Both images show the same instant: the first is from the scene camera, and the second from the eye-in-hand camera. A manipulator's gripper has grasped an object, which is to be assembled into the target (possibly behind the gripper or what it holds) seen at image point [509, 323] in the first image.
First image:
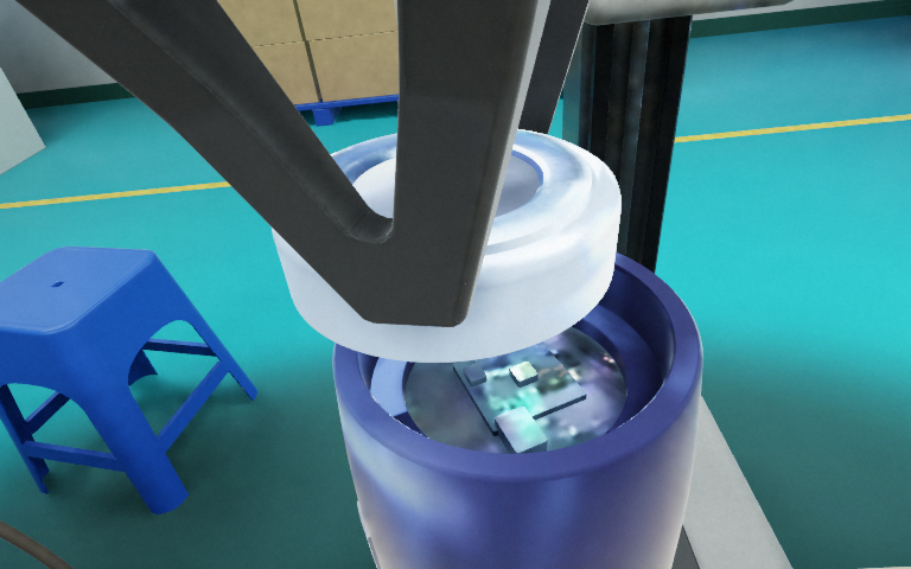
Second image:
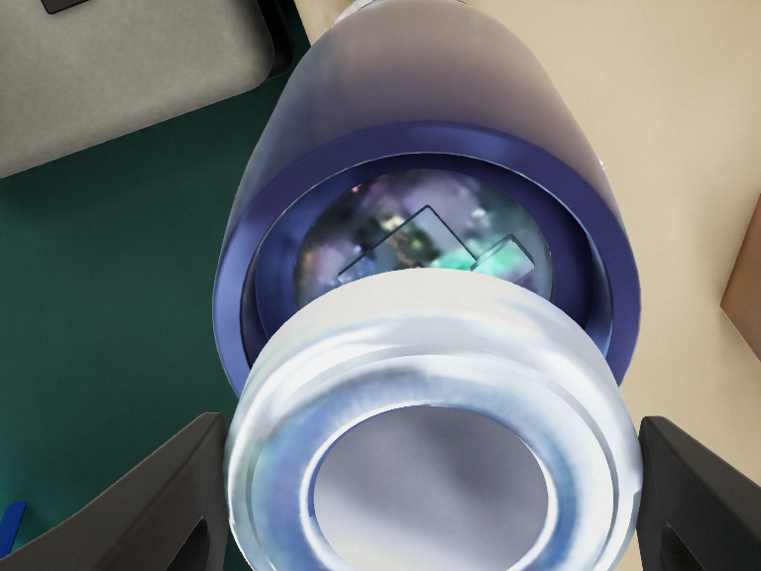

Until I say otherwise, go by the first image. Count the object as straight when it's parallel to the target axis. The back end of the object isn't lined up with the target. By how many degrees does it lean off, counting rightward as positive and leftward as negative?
+2°
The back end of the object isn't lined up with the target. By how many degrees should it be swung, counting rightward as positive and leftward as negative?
-2°
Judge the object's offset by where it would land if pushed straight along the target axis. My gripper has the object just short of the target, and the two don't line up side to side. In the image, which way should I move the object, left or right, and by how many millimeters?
Right, 10.4 mm
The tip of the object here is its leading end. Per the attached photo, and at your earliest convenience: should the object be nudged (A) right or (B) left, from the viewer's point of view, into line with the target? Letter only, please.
A
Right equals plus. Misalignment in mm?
-10.4 mm
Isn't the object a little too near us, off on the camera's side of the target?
No
